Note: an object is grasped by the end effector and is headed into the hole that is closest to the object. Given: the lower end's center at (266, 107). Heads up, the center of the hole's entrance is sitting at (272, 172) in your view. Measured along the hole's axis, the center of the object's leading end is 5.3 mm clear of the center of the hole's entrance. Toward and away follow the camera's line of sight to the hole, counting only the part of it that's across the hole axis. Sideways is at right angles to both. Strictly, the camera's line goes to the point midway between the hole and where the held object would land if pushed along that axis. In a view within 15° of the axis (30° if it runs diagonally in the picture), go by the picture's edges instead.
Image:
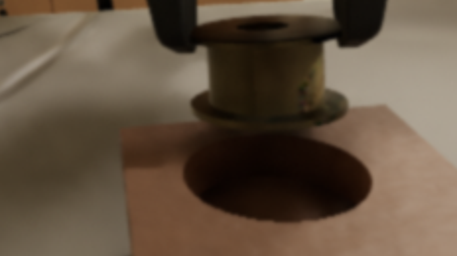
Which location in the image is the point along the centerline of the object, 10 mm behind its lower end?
(262, 38)
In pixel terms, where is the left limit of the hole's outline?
(183, 169)
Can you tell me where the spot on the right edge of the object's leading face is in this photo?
(348, 106)
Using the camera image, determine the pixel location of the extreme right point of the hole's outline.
(371, 176)
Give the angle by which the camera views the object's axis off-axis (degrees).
73.0
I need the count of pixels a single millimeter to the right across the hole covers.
8.3
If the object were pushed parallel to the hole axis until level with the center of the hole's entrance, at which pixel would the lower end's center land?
(267, 140)
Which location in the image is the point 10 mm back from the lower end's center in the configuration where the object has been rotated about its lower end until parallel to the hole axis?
(263, 40)
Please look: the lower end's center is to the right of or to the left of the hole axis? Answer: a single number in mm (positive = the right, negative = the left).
0
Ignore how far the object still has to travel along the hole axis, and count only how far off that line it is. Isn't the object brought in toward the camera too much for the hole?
No
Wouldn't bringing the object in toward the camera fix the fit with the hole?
Yes
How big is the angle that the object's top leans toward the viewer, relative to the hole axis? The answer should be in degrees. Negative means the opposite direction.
-7.3
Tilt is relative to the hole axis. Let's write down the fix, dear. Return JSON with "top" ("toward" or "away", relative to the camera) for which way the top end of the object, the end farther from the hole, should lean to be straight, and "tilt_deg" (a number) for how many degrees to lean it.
{"top": "toward", "tilt_deg": 7.3}
